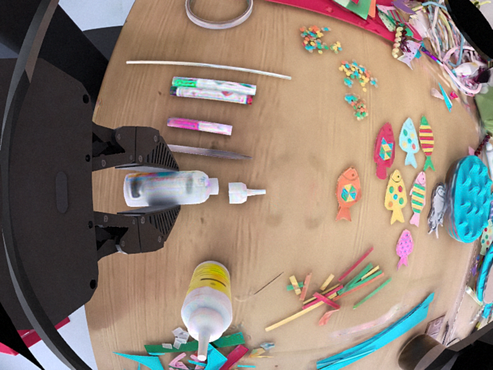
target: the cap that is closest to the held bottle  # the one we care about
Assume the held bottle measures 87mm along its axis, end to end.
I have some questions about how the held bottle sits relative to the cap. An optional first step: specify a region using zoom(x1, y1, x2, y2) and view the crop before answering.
zoom(150, 140, 250, 240)
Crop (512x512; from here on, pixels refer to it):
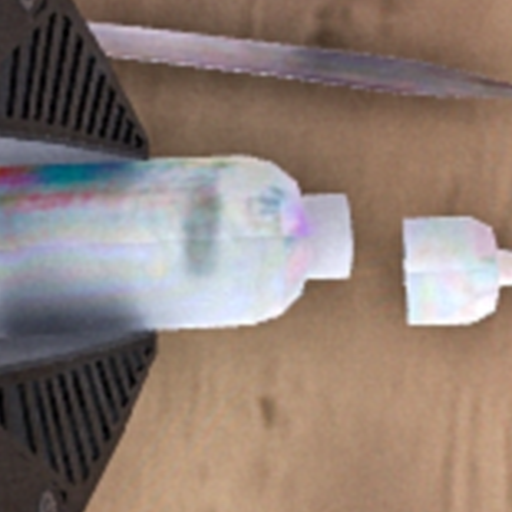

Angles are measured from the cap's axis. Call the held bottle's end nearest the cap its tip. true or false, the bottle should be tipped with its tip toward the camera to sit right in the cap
true

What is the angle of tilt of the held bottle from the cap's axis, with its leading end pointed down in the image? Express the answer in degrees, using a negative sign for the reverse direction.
-0.5

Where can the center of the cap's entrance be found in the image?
(406, 272)

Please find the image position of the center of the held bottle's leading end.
(345, 235)

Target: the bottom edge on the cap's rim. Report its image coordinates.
(408, 317)

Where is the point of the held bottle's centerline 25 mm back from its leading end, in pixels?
(210, 241)

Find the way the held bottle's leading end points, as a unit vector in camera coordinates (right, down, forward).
[0.96, -0.04, 0.27]

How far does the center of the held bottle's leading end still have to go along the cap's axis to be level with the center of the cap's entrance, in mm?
11.0 mm

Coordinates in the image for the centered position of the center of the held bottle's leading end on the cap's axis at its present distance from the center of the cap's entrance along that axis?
(346, 274)
